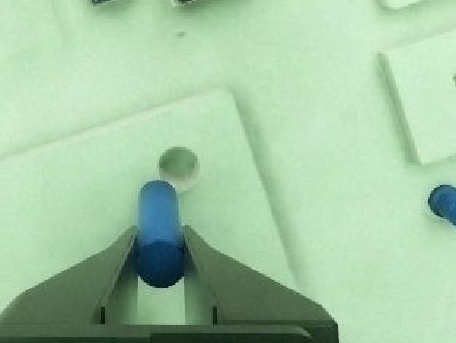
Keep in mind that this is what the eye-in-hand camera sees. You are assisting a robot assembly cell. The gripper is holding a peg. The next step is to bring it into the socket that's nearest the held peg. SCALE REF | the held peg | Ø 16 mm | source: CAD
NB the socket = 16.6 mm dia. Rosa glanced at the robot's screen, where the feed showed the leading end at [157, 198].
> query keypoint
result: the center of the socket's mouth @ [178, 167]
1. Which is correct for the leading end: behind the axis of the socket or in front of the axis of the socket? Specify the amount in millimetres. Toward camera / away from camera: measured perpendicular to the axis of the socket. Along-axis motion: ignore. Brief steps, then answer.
Leading end at [157, 198], socket at [178, 167]
Gap along the axis ≈ 2.7 mm
Pushed straight in, it lands at [157, 196]
Its miss has a component of 26.9 px away from the viewer
Scale that way ≈ 2.38 px/mm
Offset = 26.9 / 2.38 = 11.3 mm
Final answer: 11.3 mm behind

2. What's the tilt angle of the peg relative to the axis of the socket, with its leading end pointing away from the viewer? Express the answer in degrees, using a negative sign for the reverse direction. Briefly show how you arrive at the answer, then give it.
If it were straight, the peg would be seen about 20° from end-on
It's seen about 23° from end-on
Its back end leans 23 - 20 = 3° away from the viewer, so its leading end points toward the viewer
Final answer: -3

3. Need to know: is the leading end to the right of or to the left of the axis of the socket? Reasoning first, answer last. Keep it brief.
Leading end at [157, 198], socket at [178, 167]
Gap along the axis ≈ 2.7 mm
Pushed straight in, it lands at [157, 196]
Its miss has a component of 23.4 px to the left
Scale that way ≈ 2.42 px/mm
Offset = 23.4 / 2.42 = 9.7 mm
Final answer: left

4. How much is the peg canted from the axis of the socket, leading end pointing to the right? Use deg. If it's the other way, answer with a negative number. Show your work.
Leading end at [157, 198]
50 mm back along its center line: [160, 264]
If it were straight, that would be at [159, 256]
The difference has a component of 0.6 px to the right
At about 3.24 px/mm, that's 0.6 / 3.24 = 0.2 mm
Its back end leans asin(0.2 / 50) = 0° that way
Final answer: 0

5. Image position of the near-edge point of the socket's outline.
[176, 147]

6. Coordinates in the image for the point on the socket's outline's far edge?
[180, 187]

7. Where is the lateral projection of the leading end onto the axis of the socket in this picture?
[179, 169]

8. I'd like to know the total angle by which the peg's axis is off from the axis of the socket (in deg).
3
